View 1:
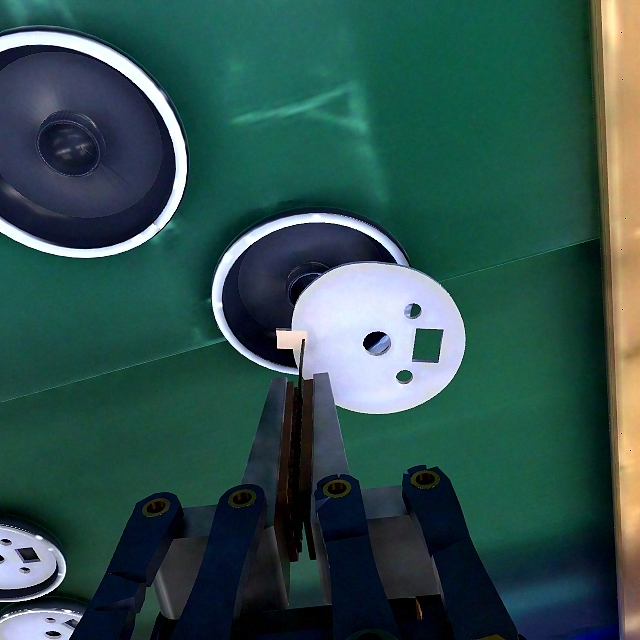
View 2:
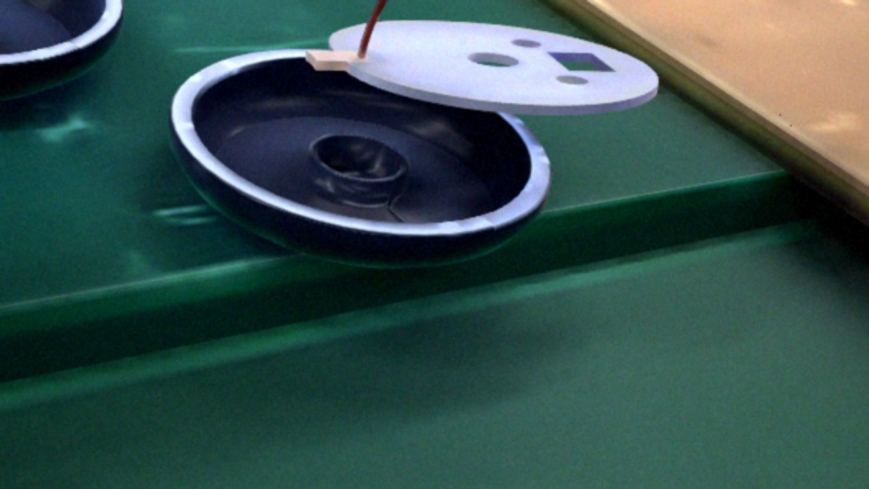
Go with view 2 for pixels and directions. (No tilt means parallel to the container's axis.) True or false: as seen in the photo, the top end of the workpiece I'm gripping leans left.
True
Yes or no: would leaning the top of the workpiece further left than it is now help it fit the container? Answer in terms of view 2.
no
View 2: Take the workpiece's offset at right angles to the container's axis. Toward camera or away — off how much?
1.5 mm away from the camera.
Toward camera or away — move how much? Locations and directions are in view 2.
1.5 mm toward the camera.
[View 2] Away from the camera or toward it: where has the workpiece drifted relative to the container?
Away from it
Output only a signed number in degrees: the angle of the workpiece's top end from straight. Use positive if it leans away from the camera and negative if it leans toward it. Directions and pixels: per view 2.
9
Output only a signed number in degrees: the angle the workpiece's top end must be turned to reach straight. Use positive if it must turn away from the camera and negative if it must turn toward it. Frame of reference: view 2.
-9
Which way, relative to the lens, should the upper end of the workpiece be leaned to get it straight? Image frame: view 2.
Toward the lens
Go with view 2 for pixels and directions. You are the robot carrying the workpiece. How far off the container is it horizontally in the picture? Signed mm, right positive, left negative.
+17.5 mm
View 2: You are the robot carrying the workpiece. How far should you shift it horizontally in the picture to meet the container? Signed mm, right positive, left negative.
-17.5 mm
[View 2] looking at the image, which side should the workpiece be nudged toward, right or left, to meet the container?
left
